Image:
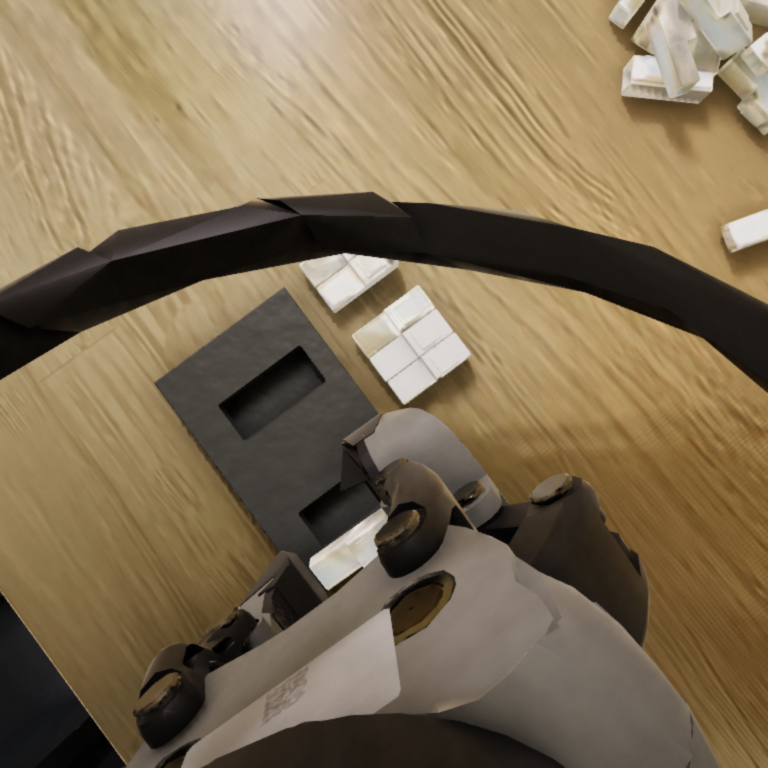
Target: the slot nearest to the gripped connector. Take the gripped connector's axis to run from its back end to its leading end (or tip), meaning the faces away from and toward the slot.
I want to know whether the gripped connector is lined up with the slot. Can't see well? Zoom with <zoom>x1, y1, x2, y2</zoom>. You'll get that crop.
<zoom>200, 360, 500, 660</zoom>
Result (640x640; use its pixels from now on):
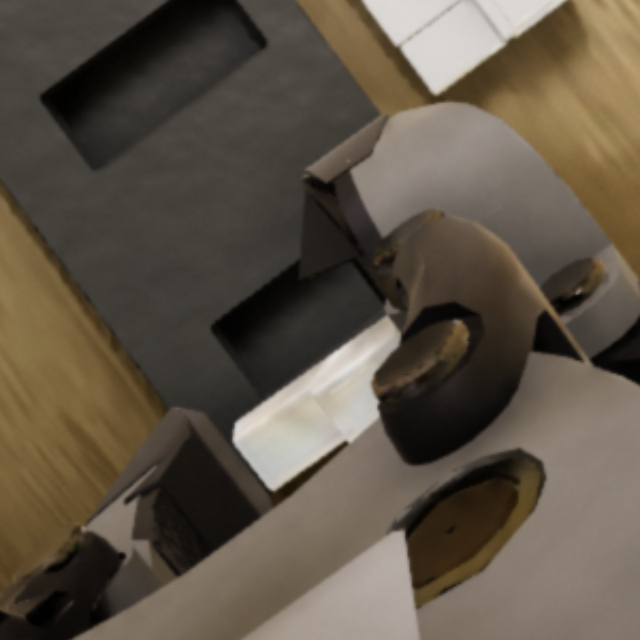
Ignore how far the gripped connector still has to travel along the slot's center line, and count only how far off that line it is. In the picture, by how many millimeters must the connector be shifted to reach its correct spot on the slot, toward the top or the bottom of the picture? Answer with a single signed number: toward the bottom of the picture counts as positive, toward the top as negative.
-11.5 mm
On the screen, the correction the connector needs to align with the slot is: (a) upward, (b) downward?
(a) upward
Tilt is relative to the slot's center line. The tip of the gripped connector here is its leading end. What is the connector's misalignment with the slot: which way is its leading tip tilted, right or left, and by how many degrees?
Left, 3 degrees
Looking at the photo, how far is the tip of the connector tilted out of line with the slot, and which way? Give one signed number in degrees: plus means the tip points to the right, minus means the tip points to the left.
-3°
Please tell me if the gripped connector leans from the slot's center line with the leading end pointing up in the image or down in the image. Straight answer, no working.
up
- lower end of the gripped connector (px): (331, 393)
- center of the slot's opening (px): (324, 300)
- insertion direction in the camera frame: [-0.02, 0.03, 1.00]
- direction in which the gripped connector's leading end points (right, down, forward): [-0.07, -0.14, 0.99]
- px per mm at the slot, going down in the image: 7.3
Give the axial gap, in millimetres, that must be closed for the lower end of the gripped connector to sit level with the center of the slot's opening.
Can't tell exactly from nearly end-on: probably 0 to 17 mm. A side view would settle it.
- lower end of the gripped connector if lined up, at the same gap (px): (323, 306)
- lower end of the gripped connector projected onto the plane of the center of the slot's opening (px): (332, 384)
